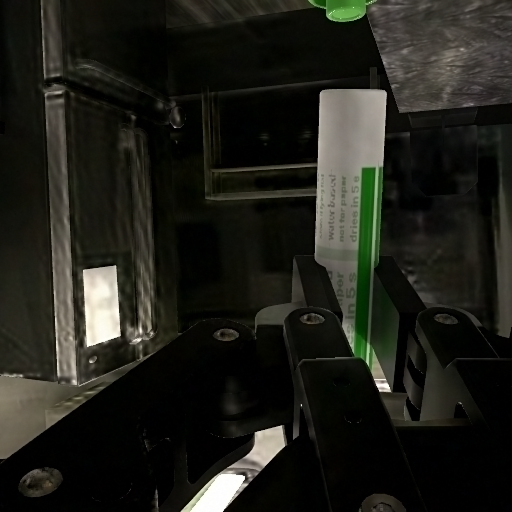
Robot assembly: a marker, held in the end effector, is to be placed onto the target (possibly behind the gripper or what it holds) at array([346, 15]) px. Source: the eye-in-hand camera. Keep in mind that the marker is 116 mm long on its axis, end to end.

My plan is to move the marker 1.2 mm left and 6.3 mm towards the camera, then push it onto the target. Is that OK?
No. Tilt the marker's tail end 4° right and 10° towards the camera, pivoting on its leading end. Then make that move, and push it straight on.
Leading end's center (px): (353, 90)
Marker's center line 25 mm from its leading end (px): (349, 187)
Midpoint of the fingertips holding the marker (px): (340, 287)
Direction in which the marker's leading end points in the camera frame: [0.01, -0.98, -0.22]
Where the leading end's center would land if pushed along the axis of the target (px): (351, 23)
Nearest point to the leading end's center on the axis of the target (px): (348, 84)
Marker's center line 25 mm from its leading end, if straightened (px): (355, 188)
